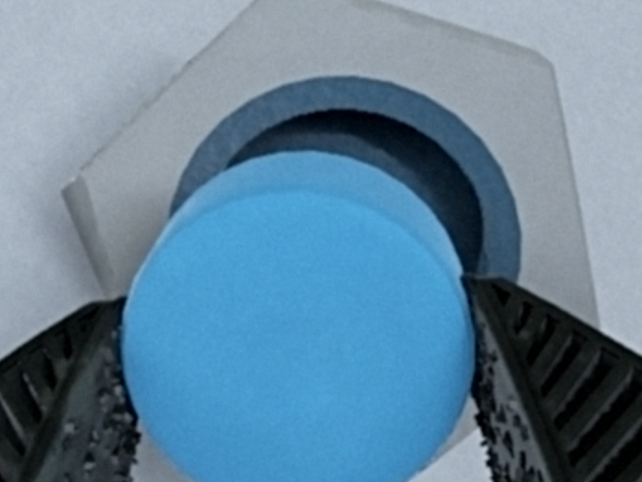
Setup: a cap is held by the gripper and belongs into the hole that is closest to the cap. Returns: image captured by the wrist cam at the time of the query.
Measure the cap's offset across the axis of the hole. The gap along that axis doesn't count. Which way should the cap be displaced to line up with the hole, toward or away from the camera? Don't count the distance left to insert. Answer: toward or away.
away
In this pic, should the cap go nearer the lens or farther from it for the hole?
Farther
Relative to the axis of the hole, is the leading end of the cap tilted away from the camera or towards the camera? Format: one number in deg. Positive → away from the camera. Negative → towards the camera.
+4
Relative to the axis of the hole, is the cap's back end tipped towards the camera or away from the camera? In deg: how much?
Towards, 4°
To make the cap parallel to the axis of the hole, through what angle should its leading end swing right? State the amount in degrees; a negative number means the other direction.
+1
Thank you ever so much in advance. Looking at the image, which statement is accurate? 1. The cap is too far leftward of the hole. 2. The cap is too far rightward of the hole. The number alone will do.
1
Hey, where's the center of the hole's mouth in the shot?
x=342, y=253
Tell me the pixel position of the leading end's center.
x=304, y=311
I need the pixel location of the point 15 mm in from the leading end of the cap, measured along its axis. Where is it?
x=295, y=360
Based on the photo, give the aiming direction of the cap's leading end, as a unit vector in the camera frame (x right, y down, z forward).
[0.03, -0.16, 0.99]
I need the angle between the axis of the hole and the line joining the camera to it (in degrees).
18°
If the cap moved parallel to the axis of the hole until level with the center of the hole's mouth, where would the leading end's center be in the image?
x=323, y=231
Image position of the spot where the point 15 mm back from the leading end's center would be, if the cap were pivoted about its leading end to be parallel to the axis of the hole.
x=290, y=370
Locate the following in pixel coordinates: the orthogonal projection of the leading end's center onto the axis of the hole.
x=328, y=339
